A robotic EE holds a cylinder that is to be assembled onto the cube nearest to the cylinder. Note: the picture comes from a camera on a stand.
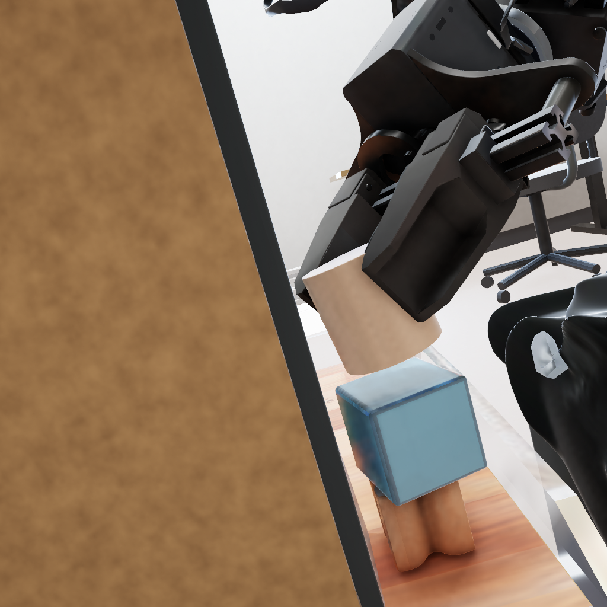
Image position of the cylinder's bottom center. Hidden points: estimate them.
(393, 350)
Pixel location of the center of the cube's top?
(395, 381)
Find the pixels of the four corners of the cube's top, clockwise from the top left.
(332, 387), (416, 355), (467, 374), (369, 413)
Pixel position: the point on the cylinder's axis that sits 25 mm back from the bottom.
(356, 271)
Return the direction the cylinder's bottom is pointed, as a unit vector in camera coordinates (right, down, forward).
[0.43, 0.89, 0.12]
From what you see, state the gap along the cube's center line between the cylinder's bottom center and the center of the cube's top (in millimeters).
10.3 mm
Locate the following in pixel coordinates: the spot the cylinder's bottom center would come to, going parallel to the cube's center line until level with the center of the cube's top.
(402, 384)
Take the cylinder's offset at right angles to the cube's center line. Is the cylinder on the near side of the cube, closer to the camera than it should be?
Yes
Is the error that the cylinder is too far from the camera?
No
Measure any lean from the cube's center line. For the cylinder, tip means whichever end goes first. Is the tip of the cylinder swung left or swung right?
It's swung right.
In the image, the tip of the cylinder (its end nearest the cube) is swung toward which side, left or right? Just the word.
right
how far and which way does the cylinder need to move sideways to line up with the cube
1.7 mm left
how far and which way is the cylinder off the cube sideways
1.7 mm right
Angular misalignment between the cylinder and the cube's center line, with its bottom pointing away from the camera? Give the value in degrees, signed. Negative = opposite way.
-2
